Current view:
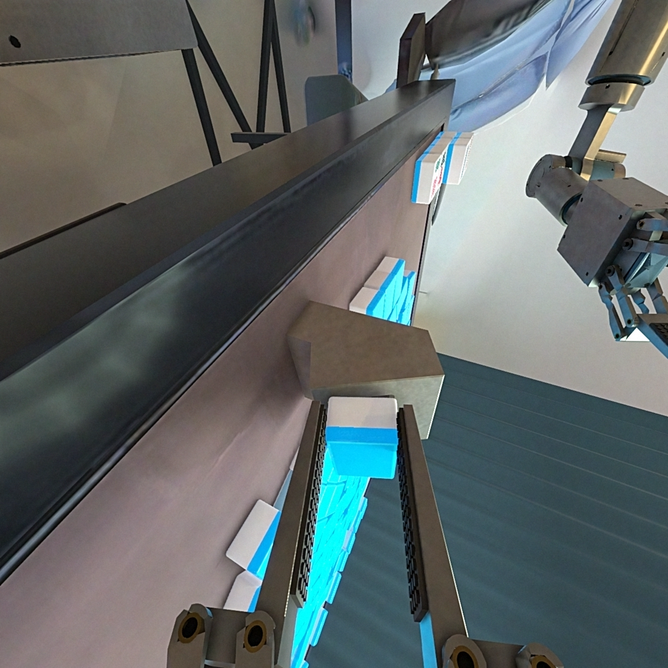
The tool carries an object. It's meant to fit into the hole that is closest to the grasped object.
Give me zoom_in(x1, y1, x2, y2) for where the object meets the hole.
zoom_in(270, 360, 420, 510)
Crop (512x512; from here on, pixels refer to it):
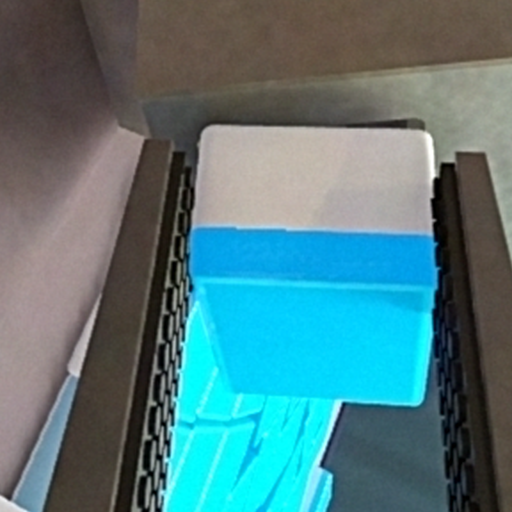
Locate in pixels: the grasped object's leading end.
[319, 203]
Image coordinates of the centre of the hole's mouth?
[317, 204]
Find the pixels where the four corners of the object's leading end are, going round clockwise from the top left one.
[200, 122], [432, 126], [418, 270], [230, 263]
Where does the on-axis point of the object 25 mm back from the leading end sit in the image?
[316, 348]
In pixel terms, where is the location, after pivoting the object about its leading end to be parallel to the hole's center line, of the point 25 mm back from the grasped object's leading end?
[335, 349]
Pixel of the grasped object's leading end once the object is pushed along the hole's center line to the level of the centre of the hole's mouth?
[317, 188]
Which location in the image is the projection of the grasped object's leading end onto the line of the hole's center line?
[319, 218]
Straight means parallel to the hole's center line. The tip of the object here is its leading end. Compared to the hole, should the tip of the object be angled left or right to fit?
Left.
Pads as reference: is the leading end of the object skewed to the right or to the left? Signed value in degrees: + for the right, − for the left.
+0.3
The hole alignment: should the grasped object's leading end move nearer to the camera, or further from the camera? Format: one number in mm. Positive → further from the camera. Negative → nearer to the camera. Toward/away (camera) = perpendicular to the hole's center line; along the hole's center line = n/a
+5.7
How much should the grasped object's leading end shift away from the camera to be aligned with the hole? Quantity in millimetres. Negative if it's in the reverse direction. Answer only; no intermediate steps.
+5.7
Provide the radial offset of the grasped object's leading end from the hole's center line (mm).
5.7 mm
